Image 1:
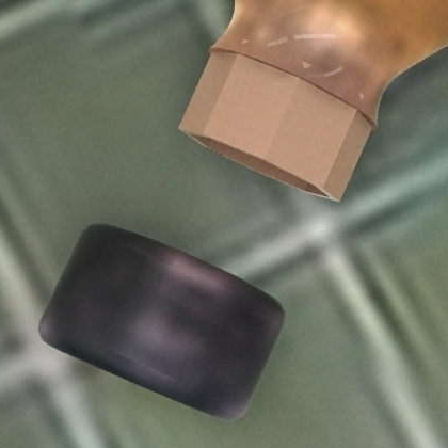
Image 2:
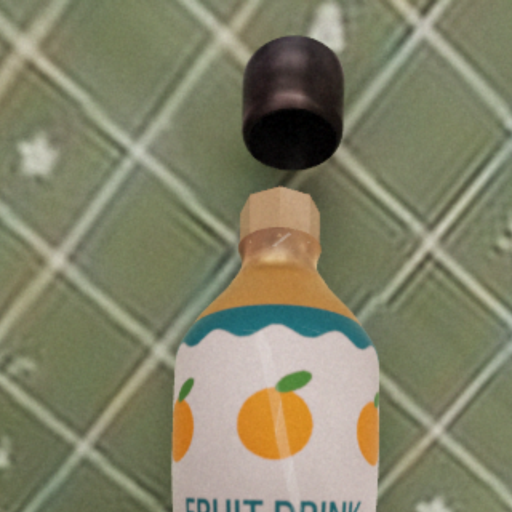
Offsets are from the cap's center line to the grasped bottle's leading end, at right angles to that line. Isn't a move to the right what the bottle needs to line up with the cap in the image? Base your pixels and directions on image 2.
Yes

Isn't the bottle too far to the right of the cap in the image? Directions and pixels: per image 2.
No

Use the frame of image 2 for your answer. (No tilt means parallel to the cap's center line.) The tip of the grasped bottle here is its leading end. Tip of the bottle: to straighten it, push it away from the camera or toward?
Toward

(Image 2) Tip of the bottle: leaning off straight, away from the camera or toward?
Away

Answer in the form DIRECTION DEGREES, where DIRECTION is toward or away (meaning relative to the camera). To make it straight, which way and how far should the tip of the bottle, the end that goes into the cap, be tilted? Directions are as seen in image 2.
toward 5

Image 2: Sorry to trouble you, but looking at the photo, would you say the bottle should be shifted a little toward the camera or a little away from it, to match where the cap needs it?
toward

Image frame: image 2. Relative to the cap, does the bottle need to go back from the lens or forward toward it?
Forward toward the lens, 4.7 mm.
